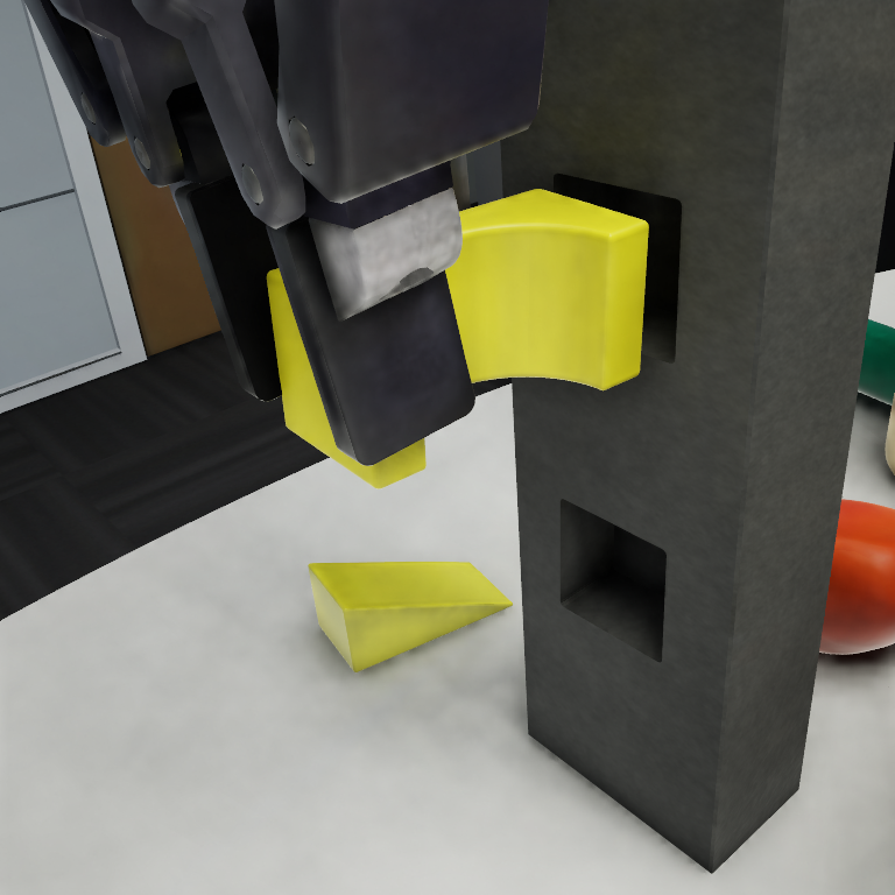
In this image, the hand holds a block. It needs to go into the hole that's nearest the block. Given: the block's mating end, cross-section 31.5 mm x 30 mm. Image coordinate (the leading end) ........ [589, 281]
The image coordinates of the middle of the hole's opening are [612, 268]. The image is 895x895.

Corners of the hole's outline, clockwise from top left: [550, 169], [682, 200], [674, 370], [554, 324]
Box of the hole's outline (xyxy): [550, 169, 682, 370]
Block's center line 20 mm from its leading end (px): [509, 310]
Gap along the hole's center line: 0.66 cm
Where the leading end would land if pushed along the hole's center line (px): [612, 270]
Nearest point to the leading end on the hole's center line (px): [588, 278]
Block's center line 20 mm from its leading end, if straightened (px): [513, 314]
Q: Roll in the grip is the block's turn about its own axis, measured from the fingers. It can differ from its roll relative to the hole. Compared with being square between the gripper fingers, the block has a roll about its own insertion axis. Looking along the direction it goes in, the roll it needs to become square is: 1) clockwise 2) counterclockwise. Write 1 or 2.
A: 2
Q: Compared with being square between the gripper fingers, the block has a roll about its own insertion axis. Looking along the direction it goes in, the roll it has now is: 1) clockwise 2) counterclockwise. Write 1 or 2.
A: 1
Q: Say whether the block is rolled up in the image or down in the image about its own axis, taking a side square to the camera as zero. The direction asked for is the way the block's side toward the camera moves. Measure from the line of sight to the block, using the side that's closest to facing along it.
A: Down
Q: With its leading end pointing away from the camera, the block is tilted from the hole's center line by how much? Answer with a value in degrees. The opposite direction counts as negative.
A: -2
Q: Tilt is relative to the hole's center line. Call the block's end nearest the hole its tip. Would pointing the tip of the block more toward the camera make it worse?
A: Yes
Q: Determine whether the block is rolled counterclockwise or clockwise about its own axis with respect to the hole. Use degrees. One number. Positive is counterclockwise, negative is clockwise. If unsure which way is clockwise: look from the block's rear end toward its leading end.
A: -1
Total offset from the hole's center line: 0.04 cm
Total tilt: 3°
